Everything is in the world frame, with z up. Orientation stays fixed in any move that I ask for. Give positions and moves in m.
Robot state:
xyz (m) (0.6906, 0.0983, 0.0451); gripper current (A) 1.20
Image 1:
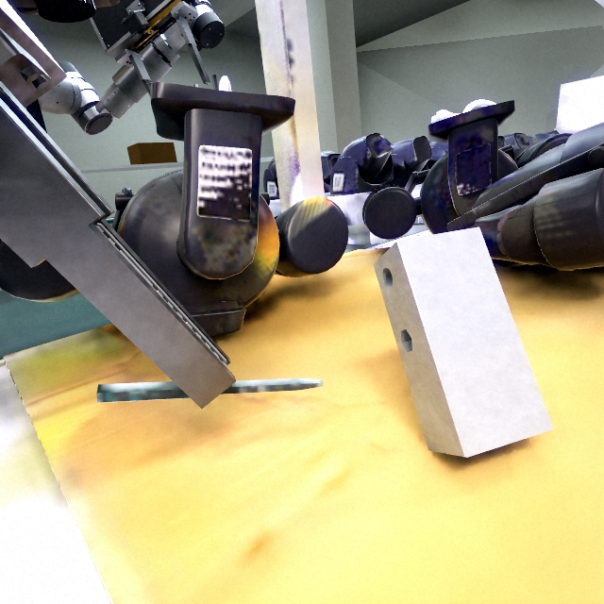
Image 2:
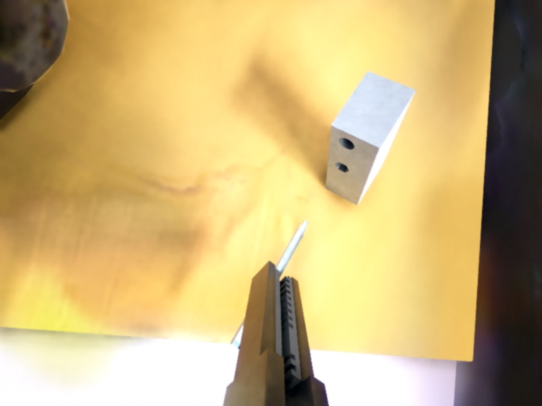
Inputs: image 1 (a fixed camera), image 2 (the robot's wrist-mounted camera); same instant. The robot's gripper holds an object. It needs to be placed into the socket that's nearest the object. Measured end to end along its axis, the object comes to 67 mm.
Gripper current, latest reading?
1.20 A
